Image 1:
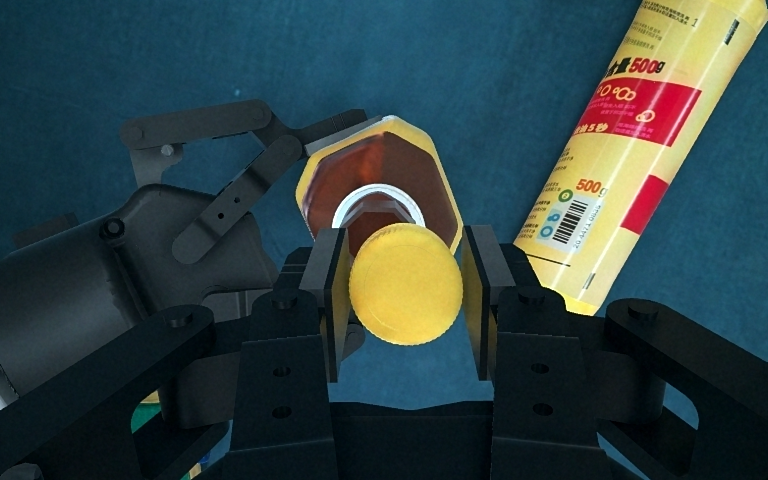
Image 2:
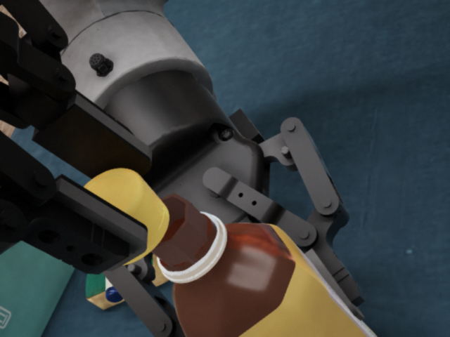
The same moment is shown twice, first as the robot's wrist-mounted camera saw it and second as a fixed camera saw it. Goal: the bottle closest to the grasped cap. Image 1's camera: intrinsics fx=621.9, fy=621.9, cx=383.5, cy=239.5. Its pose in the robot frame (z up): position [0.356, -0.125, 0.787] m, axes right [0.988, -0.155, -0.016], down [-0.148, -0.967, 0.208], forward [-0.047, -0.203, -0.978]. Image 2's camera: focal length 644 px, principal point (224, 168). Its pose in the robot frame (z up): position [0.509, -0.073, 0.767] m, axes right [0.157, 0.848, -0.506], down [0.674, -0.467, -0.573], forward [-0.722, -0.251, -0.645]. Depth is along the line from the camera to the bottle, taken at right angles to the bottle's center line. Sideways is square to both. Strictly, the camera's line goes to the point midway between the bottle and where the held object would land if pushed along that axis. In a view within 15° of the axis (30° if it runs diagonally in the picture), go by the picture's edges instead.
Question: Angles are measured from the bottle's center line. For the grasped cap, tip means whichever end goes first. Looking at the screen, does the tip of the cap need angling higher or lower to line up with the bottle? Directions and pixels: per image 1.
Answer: Higher
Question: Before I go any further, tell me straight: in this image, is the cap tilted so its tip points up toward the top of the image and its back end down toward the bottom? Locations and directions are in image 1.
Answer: No
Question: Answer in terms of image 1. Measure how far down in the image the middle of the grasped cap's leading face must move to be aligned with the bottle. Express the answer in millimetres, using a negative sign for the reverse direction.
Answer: -6
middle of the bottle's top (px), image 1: (377, 247)
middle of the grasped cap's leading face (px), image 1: (406, 276)
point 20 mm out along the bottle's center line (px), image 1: (375, 264)
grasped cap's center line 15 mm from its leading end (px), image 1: (407, 285)
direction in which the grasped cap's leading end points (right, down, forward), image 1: [0.02, -0.09, 1.00]
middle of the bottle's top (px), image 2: (162, 220)
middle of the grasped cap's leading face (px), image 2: (133, 231)
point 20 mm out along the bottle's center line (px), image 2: (129, 191)
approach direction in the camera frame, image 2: [0.51, 0.57, 0.64]
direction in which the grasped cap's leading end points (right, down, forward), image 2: [0.40, 0.61, 0.68]
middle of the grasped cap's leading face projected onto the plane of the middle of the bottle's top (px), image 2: (147, 243)
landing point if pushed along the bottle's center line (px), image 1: (405, 268)
